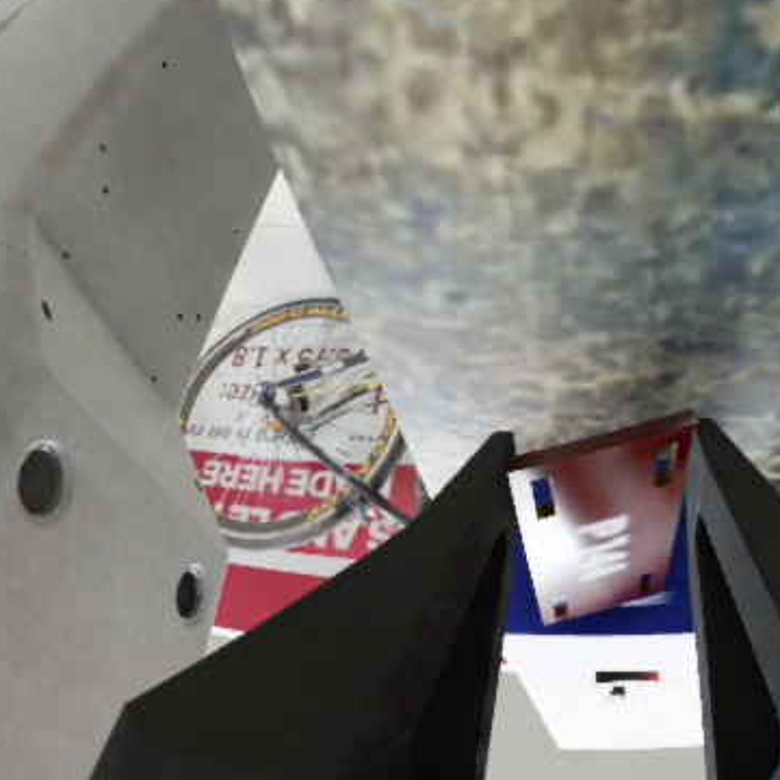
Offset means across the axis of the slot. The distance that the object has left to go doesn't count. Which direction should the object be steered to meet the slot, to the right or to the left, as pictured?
It should be steered to the right.
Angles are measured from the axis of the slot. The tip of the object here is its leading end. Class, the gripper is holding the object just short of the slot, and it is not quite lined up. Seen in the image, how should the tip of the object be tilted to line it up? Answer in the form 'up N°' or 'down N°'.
up 3°
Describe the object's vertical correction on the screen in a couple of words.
Move it up
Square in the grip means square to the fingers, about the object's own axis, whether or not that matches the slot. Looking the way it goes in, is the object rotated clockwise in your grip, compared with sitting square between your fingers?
No
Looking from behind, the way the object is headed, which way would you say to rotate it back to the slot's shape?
Clockwise.
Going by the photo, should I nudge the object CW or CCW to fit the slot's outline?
Nudge it 17° CW.
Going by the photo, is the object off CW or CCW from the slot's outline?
It's off 17° CCW.
